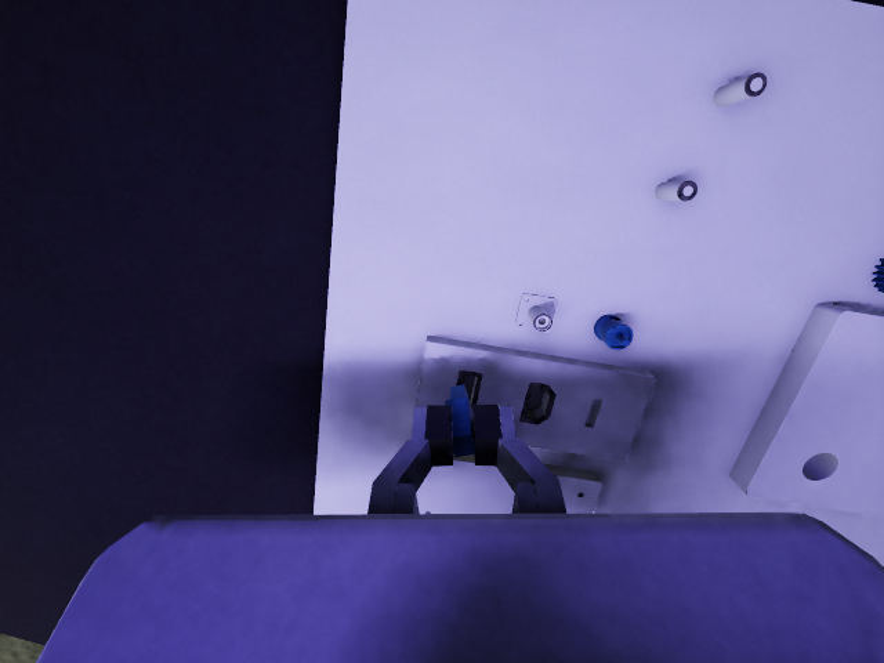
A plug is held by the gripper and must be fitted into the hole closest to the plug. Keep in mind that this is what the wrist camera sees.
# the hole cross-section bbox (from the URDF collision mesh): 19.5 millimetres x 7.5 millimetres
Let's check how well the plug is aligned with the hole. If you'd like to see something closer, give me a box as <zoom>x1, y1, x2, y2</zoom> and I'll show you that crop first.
<zoom>370, 290, 540, 460</zoom>
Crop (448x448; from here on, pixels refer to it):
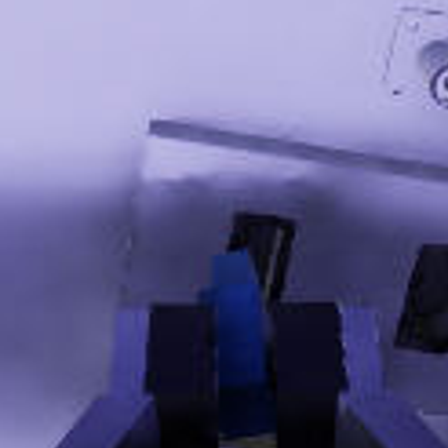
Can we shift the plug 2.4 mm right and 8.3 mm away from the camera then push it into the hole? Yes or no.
No. Swing the plug's back end 6.9° toward the camera, pivoting on its leading end. Roll it 24.2° clockwise, as seen from its back end. Then make that move, and guide it straight in.
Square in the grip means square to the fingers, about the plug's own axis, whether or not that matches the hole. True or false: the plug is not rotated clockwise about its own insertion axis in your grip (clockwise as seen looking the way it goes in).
True
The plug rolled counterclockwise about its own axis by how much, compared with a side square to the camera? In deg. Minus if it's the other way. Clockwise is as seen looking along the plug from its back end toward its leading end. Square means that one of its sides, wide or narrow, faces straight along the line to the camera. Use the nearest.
12.9
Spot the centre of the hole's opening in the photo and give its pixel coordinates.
(255, 271)
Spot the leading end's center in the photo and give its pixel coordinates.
(243, 297)
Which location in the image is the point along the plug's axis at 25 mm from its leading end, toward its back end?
(245, 402)
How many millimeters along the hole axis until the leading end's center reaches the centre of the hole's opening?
23.8 mm
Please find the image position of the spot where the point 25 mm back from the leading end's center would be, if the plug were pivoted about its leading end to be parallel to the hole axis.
(248, 385)
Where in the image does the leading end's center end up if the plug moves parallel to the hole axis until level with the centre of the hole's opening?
(239, 233)
